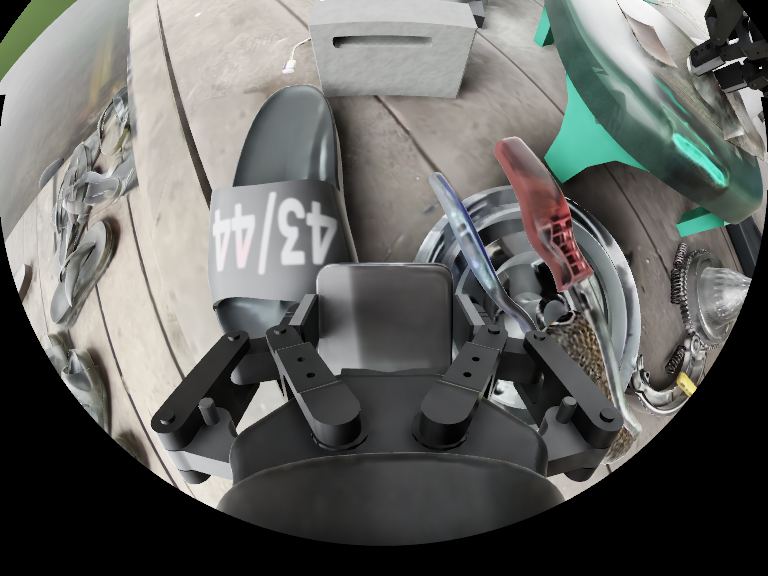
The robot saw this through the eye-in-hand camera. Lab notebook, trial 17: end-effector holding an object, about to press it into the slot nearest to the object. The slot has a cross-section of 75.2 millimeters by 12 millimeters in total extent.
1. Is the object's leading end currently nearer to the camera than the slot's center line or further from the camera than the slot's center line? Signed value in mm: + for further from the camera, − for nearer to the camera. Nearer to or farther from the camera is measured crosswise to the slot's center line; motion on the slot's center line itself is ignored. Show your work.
Leading end at (384,262), slot at (382,41)
Gap along the axis ≈ 171.6 mm
Pushed straight in, it lands at (382,47)
Its miss has a component of 6.7 px further from the camera
Scale that way ≈ 0.97 px/mm
Offset = 6.7 / 0.97 = 6.9 mm
Answer: +6.9
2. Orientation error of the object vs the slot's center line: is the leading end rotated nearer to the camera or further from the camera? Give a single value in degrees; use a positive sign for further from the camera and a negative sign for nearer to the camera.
-9
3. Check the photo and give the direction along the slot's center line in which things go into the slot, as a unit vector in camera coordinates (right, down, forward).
[-0.01, -0.99, 0.16]
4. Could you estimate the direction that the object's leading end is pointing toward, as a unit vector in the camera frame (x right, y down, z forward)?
[0.00, -1.00, 0.00]
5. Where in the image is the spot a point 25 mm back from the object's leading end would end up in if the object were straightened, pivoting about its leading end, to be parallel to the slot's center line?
(384,310)
